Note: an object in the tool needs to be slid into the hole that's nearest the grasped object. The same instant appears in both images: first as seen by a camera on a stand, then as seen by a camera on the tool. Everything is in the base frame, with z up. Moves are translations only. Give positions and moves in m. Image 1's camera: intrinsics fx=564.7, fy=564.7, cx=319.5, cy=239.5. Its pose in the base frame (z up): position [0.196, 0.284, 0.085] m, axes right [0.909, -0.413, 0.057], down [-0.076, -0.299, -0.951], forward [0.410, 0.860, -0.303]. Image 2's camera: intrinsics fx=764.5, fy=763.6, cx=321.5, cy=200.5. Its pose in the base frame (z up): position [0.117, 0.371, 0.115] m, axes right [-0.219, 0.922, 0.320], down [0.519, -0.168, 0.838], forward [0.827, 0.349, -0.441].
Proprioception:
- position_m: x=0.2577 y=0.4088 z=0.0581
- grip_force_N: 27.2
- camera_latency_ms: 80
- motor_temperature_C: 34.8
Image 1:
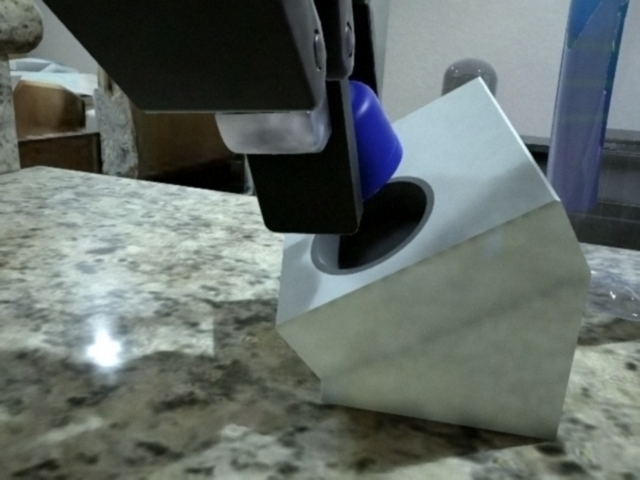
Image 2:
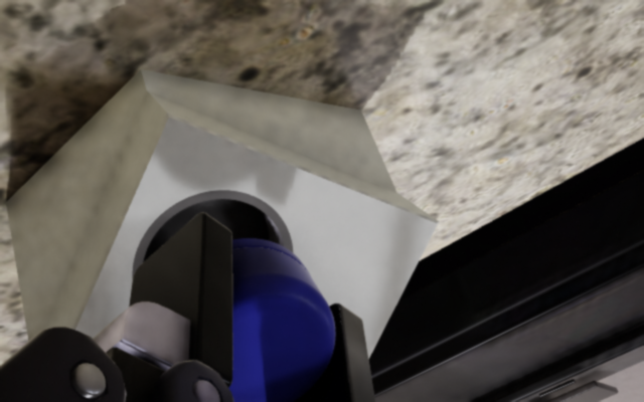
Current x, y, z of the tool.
x=0.2577 y=0.4088 z=0.0581
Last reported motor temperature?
34.8 C
